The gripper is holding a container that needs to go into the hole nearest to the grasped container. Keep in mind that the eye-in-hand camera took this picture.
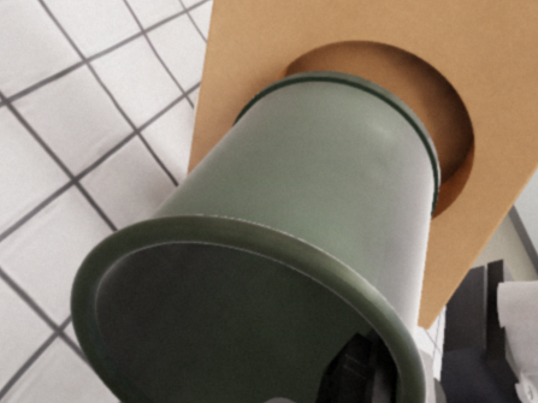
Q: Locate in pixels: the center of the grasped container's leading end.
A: x=332, y=173

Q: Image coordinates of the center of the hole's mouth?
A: x=363, y=147

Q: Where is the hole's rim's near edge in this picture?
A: x=406, y=50

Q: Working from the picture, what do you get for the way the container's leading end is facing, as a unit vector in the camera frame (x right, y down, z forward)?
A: [0.22, -0.55, 0.81]

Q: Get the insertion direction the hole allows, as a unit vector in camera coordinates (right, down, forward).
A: [0.23, -0.57, 0.79]

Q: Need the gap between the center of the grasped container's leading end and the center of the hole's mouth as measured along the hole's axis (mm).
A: 10 mm

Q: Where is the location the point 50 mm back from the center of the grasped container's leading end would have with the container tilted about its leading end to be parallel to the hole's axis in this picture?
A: x=293, y=256

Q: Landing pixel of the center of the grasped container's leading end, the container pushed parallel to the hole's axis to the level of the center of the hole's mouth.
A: x=338, y=160

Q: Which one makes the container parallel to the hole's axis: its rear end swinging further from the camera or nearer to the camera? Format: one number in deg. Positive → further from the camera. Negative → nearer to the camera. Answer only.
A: 1

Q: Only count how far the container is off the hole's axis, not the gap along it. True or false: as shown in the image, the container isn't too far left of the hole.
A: False

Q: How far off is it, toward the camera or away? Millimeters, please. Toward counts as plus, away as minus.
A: -10 mm
